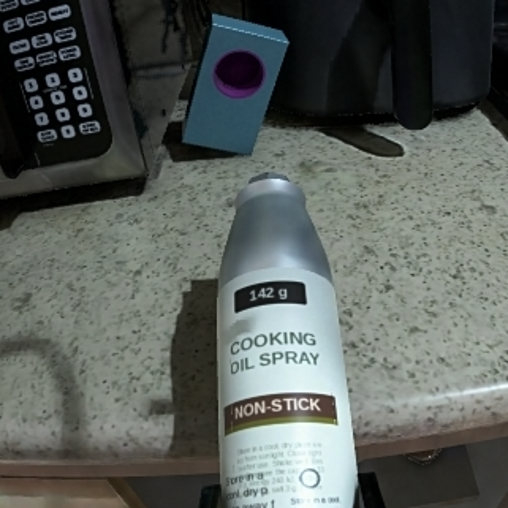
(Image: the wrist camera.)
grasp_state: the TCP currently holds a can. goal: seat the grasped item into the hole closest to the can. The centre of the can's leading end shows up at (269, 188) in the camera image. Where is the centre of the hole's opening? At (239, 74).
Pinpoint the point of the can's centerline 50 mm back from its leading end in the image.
(274, 268)

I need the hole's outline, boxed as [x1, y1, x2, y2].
[215, 51, 263, 96]

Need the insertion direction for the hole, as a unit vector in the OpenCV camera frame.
[-0.16, -0.67, 0.73]

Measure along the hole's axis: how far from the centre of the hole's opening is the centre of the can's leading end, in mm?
Can't tell exactly at this size: roughly 159 to 205 mm. A closer look would settle it.

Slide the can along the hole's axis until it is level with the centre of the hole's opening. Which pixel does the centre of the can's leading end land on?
(241, 71)

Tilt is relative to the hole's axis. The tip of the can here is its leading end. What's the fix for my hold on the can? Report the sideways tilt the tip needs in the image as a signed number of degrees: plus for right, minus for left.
-7°

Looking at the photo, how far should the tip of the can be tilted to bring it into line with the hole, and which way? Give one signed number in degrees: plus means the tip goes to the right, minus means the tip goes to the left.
-7°

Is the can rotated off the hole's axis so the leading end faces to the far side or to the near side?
Near side

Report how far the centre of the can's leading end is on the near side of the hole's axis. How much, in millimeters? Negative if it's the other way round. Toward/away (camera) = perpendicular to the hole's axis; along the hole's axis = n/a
2.3

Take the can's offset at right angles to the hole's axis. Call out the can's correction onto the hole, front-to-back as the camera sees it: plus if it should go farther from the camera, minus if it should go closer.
+2.3 mm

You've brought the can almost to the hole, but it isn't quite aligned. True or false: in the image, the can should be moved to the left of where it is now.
True

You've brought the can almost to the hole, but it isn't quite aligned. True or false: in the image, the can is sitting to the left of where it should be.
False
